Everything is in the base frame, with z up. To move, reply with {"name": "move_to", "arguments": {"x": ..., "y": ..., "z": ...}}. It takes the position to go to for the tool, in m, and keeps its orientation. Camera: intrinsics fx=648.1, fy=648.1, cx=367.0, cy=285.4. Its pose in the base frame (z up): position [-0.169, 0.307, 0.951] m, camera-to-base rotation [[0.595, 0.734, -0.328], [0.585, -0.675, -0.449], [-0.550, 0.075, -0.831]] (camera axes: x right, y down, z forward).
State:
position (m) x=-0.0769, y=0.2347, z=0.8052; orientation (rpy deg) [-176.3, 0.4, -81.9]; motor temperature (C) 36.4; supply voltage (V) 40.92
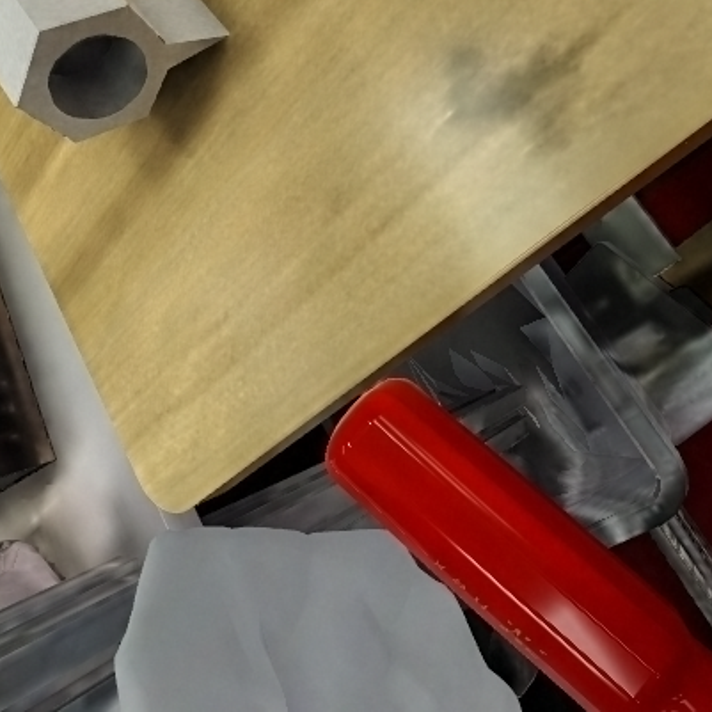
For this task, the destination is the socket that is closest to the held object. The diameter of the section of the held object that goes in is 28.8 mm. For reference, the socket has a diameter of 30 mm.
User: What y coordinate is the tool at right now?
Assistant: 0.2347 m
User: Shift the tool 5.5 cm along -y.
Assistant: {"name": "move_to", "arguments": {"x": -0.0769, "y": 0.1797, "z": 0.8052}}
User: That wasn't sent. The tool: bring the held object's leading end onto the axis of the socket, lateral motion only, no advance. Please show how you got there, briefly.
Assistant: Now at x=-0.0769, y=0.2347, z=0.8052
Move by x=0.0000, y=-0.0008, z=0.0016
x: -0.0769 + 0.0000 = -0.0769
y: 0.2347 - 0.0008 = 0.2339
z: 0.8052 + 0.0016 = 0.8068
Final answer: {"name": "move_to", "arguments": {"x": -0.0769, "y": 0.2339, "z": 0.8068}}
